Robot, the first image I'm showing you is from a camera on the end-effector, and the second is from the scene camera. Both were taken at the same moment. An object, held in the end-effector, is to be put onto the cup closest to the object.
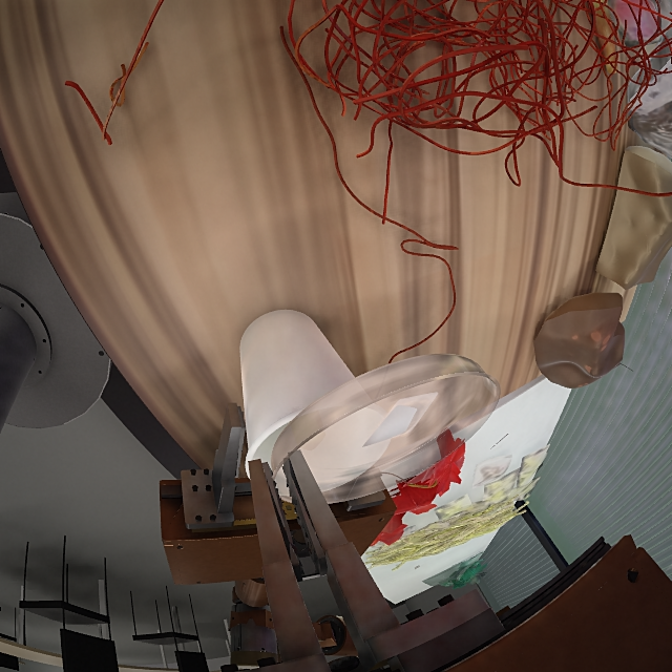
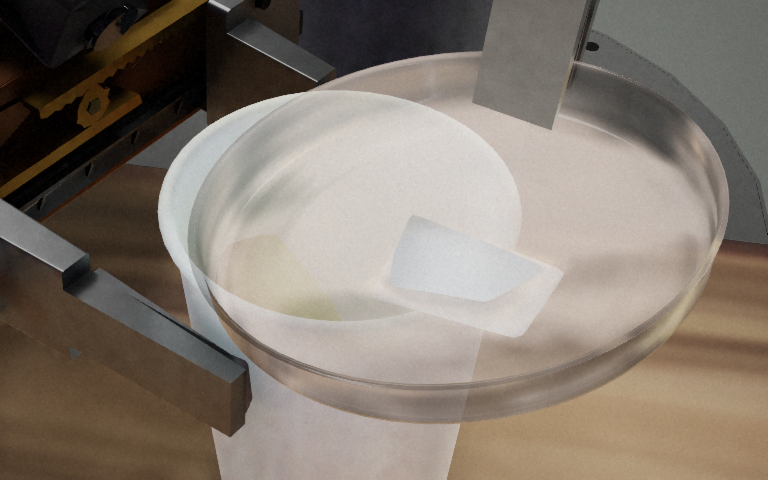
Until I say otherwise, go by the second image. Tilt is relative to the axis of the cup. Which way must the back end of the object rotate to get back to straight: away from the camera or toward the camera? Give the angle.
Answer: Toward the camera, 3°
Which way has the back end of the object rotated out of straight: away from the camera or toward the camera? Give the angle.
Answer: Away from the camera, 3°
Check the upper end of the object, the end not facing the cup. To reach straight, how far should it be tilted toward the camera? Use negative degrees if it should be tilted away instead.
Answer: 3°
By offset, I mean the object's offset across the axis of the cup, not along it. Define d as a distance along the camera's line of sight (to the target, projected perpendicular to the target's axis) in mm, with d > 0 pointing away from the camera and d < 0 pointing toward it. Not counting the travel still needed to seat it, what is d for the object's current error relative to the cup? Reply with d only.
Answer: -27
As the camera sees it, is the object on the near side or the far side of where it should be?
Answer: the near side
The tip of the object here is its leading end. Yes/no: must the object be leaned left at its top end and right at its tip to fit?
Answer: no
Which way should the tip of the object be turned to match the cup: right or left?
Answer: Left
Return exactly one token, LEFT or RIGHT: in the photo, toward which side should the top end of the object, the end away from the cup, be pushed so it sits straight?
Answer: RIGHT
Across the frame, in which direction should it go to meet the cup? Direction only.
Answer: left
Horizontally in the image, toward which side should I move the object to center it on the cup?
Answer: The left.
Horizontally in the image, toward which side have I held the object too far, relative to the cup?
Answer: The right.
